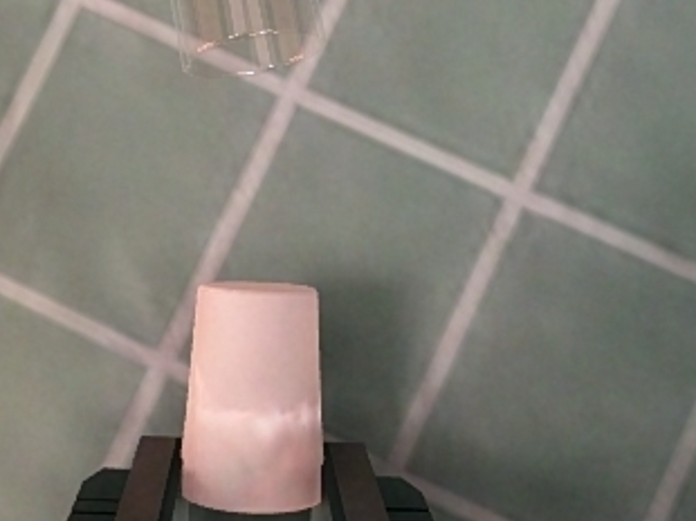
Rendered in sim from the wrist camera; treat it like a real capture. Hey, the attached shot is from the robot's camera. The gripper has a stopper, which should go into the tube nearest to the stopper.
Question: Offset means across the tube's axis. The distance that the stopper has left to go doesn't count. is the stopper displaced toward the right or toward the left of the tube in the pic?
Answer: toward the left
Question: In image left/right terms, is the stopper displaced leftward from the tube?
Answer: Yes
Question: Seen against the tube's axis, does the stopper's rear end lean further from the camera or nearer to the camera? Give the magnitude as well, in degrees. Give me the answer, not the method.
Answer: further, 7°
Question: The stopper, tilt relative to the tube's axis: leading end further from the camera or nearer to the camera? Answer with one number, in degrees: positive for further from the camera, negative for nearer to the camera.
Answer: -7
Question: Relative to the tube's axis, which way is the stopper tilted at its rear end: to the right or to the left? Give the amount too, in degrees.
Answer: left, 12°
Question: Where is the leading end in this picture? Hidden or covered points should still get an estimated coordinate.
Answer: (257, 285)
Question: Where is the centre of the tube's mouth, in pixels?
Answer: (254, 57)
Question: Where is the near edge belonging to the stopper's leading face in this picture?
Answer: (255, 290)
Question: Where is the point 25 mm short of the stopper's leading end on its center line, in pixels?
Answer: (251, 471)
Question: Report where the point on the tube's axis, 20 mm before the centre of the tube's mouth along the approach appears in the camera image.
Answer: (280, 201)
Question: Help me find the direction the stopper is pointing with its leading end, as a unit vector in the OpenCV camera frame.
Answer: [0.03, -1.00, -0.04]
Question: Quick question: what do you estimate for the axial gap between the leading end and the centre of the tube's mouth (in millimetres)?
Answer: 30.6 mm
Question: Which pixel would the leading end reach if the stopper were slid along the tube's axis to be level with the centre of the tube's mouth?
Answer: (217, 64)
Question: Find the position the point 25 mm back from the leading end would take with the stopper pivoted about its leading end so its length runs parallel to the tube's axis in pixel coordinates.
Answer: (291, 473)
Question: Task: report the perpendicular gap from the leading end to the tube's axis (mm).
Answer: 5.0 mm
